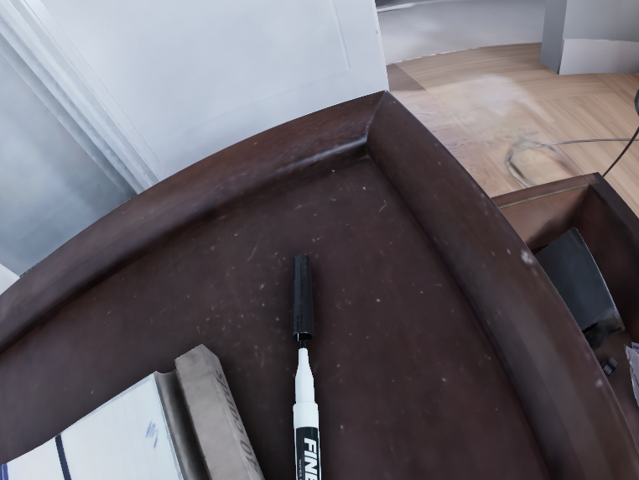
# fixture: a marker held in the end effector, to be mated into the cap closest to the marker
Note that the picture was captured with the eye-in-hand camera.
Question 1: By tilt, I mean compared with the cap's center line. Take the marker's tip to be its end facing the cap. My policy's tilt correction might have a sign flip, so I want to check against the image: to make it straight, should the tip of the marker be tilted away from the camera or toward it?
The tip should be tilted toward the camera.

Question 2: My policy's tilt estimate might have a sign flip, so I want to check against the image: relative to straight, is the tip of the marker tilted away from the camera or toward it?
The tip is tilted away from the camera.

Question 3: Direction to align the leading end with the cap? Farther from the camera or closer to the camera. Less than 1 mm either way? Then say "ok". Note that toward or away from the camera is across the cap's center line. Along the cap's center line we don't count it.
Closer

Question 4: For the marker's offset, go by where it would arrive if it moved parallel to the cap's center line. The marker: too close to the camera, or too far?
Too far

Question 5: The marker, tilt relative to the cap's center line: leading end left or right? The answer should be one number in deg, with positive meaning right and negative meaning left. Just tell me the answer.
-1
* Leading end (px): [302, 340]
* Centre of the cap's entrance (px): [302, 337]
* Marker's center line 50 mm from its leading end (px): [307, 441]
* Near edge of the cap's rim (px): [302, 333]
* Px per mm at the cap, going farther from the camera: 0.9
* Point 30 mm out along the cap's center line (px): [303, 398]
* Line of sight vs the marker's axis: 61°

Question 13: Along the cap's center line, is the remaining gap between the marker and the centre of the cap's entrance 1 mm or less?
Yes
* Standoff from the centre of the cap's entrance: 0.001 m
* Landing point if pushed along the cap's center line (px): [302, 339]
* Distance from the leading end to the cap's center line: 0.002 m
